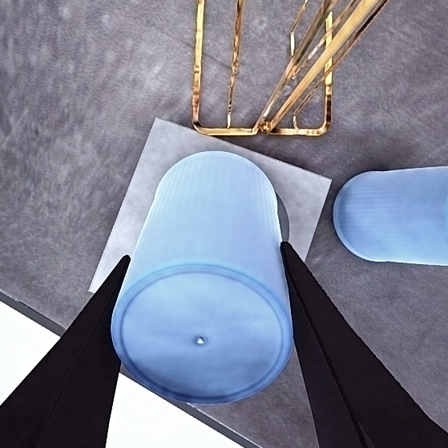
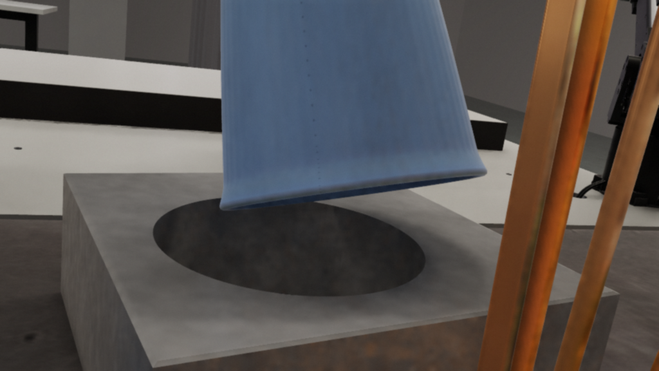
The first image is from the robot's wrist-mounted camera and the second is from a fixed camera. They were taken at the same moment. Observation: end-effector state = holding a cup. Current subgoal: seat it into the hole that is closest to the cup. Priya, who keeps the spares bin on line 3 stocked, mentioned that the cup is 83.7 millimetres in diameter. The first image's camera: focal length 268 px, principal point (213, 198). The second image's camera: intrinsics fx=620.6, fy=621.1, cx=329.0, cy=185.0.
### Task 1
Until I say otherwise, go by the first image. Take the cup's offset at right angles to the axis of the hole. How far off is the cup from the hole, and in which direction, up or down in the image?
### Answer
12.1 mm up
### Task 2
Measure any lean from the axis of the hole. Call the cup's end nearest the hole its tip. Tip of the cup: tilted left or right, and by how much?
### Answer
Right by 3°
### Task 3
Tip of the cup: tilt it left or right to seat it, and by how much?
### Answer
Left by 3°
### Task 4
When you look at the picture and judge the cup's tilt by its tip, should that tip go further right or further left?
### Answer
The tip should go further left.
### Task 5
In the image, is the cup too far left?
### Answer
Yes
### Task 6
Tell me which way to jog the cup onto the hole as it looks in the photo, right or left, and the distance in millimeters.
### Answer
Right, 12.8 millimeters
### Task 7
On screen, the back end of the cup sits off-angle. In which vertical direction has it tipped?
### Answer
Down
